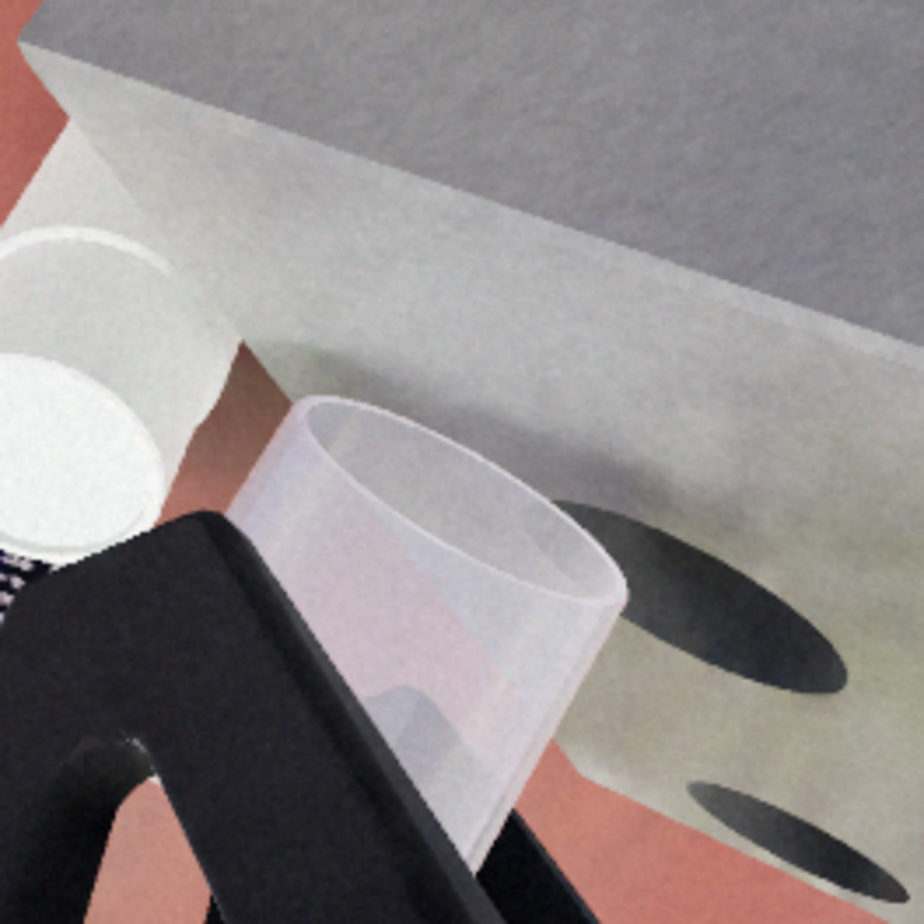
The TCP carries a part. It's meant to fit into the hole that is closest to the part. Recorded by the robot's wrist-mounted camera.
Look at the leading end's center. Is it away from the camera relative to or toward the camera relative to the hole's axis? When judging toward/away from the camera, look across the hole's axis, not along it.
Toward
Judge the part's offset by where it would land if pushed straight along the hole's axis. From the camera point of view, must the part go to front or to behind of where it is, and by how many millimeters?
To behind, 8.9 mm
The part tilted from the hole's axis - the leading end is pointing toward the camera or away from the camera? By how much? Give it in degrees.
0 degrees
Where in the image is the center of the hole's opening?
[683, 601]
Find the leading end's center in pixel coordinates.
[460, 505]
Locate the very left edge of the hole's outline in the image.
[525, 512]
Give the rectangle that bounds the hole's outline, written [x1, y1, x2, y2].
[525, 500, 847, 694]
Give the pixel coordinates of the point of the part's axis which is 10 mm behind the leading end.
[384, 635]
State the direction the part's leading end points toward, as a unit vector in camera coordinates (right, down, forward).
[0.47, -0.85, 0.24]
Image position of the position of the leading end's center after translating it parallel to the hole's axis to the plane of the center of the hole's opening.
[492, 451]
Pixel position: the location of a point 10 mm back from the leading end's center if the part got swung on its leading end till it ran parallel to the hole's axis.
[384, 635]
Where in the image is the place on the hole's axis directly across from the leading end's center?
[655, 652]
